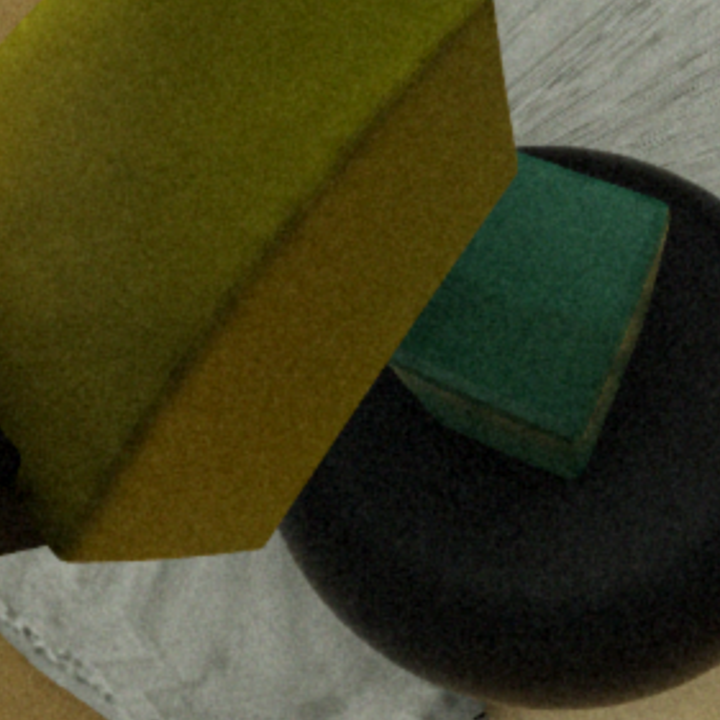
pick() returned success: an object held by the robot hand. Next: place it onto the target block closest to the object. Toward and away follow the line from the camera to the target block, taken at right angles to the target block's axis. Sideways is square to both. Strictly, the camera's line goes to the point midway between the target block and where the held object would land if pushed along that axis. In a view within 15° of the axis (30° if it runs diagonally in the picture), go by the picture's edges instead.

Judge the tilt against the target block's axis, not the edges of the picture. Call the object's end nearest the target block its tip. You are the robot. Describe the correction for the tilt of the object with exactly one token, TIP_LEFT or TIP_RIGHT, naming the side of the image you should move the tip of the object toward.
TIP_LEFT

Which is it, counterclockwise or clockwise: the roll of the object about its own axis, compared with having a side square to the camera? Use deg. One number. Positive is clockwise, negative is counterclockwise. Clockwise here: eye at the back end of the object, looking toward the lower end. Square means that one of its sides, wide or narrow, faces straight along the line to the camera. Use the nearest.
1

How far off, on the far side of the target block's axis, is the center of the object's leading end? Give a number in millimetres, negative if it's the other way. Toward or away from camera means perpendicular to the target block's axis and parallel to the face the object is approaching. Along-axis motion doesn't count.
-5.1

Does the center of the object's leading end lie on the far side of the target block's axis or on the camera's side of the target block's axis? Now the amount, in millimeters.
5.1 mm to the camera's side

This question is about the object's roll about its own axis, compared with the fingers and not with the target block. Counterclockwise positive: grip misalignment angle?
-8°

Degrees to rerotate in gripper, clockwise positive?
-8°

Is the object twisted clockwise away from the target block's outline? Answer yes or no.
Yes

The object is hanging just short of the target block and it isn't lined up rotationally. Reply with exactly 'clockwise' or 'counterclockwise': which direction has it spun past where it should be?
clockwise

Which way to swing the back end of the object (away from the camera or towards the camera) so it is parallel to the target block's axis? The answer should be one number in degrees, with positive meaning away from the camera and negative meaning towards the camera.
7
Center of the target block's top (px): (529, 272)
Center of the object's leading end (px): (251, 252)
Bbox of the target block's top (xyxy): [369, 139, 673, 440]
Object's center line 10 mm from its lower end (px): (188, 196)
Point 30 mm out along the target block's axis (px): (509, 127)
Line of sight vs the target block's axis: 27°
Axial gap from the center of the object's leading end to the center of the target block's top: 33.9 mm
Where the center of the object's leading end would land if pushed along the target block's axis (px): (370, 383)
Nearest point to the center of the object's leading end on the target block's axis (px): (506, 99)
